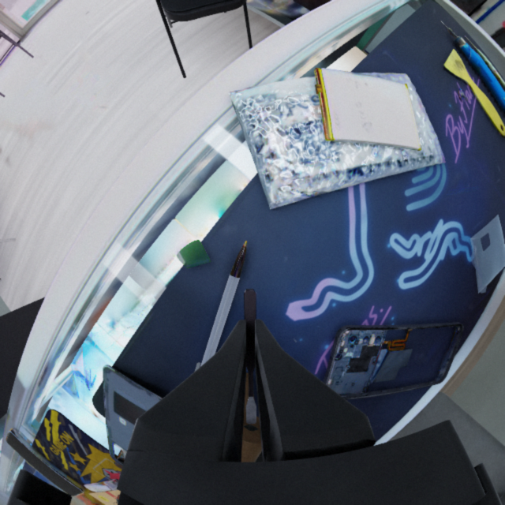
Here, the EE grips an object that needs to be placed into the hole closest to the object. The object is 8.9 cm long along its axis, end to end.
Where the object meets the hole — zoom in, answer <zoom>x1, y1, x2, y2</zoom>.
<zoom>210, 370, 310, 470</zoom>
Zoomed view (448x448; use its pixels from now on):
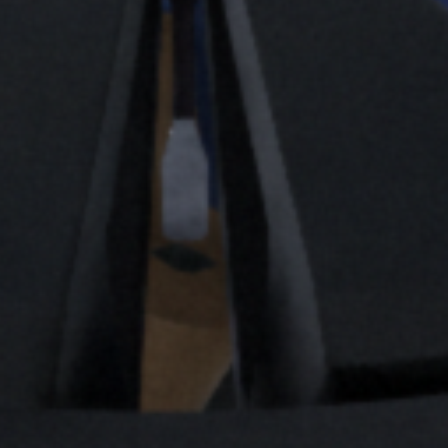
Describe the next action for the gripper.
Swing the object's back end 16° right and 10° to the far side, pivoting on its leading end. Move the object 1.9 mm to the near side. Then slide it straight in.
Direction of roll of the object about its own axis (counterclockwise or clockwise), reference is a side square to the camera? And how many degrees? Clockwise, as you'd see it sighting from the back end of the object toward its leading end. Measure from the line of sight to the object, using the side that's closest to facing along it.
Hard to tell from this view: somewhere between 13° clockwise and 16° counterclockwise. I'd look again from closer, or from another side.
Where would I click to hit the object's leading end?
(185, 239)
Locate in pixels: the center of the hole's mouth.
(183, 258)
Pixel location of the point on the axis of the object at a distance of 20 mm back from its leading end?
(184, 143)
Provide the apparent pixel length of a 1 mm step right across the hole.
7.3
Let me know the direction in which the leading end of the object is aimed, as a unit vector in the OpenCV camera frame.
[0.00, 0.98, 0.17]
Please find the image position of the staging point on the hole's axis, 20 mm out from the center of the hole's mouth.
(232, 161)
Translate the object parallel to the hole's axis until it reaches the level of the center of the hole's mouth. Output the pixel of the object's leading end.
(181, 247)
